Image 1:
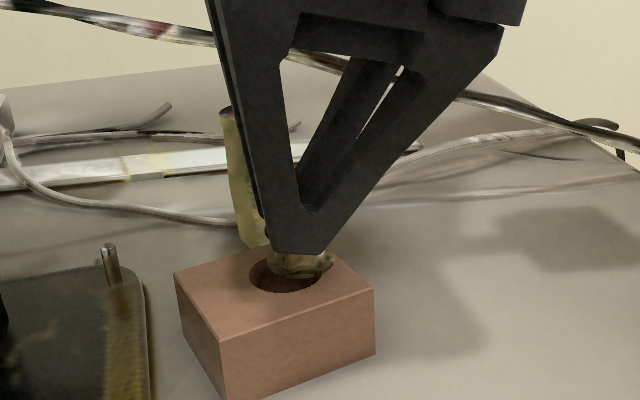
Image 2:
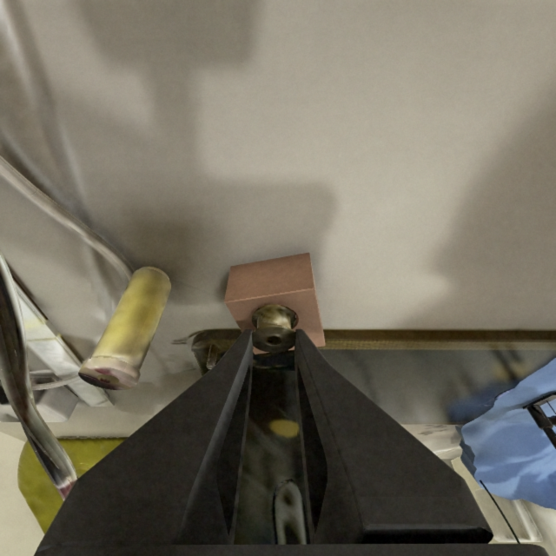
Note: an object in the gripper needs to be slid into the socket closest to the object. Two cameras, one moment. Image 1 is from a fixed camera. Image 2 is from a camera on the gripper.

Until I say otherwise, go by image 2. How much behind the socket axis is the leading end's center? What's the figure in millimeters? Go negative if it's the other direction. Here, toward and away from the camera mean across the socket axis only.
-5
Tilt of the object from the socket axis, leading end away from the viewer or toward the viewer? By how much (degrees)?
1.2° away
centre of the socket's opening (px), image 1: (285, 272)
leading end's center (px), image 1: (300, 260)
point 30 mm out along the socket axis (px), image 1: (277, 181)
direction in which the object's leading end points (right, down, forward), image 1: [0.04, 0.90, 0.44]
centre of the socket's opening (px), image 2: (275, 320)
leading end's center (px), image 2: (273, 318)
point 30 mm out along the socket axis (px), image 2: (274, 381)
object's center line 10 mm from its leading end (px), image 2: (273, 337)
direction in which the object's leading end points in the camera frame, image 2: [-0.01, -0.69, 0.72]
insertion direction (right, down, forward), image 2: [0.00, -0.71, 0.71]
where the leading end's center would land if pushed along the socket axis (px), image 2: (274, 314)
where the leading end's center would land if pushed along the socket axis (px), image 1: (301, 268)
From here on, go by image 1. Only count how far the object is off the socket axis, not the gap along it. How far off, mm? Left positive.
-5 mm
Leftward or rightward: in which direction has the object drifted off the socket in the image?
Rightward
